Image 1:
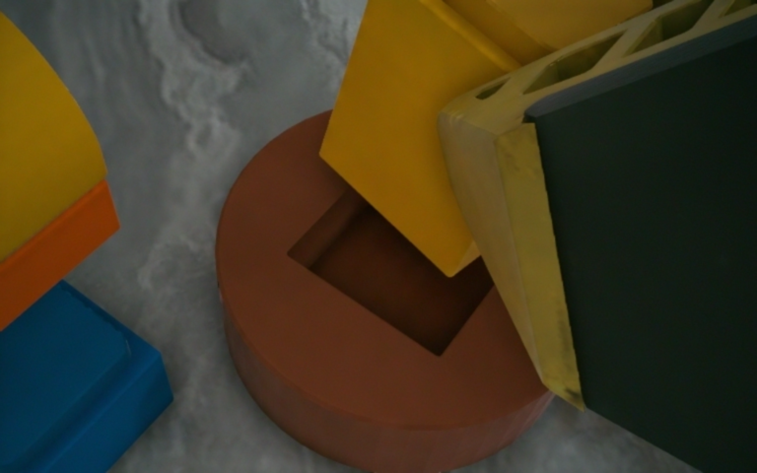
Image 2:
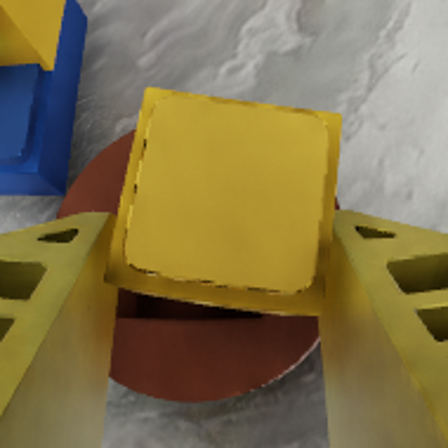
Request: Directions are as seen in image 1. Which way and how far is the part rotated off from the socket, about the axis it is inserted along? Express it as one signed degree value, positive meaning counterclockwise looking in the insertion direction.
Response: -10°
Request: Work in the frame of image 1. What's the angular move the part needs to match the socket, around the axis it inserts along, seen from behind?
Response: 10 degrees counterclockwise
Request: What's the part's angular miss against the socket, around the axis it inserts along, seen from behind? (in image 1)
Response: 10 degrees clockwise
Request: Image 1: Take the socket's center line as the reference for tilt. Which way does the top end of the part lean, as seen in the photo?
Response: Right
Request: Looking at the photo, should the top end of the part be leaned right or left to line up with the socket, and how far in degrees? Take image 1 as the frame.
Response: Left, 9°
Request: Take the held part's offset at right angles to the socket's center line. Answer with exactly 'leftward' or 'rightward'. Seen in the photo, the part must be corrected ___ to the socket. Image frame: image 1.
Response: leftward
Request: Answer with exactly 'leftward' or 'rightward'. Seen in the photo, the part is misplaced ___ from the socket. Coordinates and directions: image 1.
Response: rightward
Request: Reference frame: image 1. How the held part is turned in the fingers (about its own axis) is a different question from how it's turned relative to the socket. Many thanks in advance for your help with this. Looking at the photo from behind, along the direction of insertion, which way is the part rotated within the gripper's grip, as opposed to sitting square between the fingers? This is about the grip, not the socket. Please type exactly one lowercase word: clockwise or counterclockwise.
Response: clockwise
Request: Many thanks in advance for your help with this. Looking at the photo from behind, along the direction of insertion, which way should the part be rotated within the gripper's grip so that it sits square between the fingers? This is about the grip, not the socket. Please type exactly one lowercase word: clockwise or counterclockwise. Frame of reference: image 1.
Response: counterclockwise
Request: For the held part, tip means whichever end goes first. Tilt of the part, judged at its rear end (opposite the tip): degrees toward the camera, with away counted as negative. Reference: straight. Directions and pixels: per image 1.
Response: -7°
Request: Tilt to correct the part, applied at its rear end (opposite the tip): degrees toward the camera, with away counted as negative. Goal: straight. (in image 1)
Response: 7°
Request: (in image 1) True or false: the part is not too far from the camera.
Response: False
